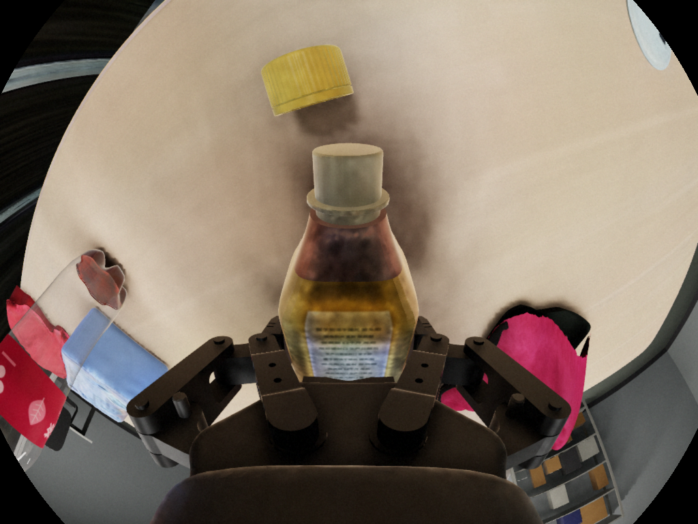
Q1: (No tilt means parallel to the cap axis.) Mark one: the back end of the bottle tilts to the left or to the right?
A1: left
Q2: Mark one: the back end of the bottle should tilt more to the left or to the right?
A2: right
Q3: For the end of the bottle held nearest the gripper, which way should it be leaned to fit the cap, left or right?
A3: right
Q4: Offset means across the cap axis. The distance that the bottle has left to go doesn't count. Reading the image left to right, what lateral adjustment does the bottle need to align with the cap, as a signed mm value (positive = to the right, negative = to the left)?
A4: -7.3 mm
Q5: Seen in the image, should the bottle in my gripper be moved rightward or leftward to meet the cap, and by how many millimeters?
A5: Leftward, 7.3 mm
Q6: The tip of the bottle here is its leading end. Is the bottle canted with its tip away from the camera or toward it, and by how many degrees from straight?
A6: Tip toward the camera, 2°
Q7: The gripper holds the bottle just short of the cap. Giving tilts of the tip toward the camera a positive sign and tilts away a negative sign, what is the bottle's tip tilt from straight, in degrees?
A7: +2°
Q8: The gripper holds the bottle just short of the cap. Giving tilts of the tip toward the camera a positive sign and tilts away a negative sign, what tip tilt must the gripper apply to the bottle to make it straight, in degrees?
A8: -2°
